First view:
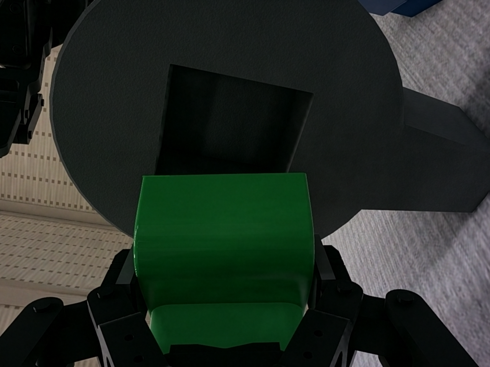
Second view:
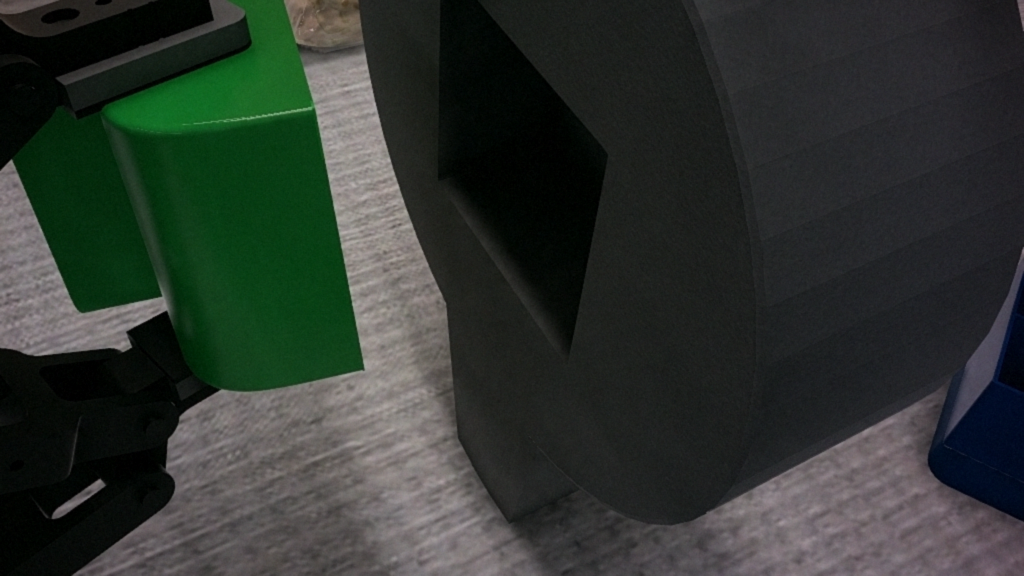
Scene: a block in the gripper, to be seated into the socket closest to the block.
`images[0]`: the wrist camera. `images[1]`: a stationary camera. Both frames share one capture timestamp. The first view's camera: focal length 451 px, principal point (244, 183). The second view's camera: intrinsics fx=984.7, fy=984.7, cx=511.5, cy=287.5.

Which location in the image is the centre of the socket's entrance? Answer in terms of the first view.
(228, 141)

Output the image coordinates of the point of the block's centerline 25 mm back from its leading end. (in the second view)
(202, 192)

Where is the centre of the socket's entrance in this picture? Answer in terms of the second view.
(506, 170)

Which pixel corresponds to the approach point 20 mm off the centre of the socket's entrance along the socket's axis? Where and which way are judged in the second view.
(422, 198)

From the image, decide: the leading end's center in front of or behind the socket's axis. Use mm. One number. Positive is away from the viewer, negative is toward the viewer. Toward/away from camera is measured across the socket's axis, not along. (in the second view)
16

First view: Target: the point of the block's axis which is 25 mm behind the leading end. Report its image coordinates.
(226, 273)

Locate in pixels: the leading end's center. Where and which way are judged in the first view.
(226, 222)

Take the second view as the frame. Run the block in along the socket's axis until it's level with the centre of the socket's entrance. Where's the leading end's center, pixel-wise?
(462, 124)

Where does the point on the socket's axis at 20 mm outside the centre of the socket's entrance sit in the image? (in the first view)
(228, 165)

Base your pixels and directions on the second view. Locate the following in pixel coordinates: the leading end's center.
(320, 169)

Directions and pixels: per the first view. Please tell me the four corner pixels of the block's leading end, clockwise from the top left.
(141, 175), (306, 172), (293, 260), (163, 262)

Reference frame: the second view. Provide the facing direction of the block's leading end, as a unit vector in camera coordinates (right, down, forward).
[0.96, -0.21, 0.19]

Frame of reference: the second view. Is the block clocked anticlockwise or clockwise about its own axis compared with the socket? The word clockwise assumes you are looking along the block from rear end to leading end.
anticlockwise

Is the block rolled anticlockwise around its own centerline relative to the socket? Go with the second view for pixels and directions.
yes

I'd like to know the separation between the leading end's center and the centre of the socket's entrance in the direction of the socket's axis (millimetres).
35

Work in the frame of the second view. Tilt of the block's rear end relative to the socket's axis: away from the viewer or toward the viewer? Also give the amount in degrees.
11 degrees away

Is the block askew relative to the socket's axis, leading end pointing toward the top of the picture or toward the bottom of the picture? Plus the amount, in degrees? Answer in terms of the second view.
7 degrees down

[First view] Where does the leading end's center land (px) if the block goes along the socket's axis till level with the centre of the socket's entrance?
(227, 177)

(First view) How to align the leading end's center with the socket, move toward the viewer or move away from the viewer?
toward
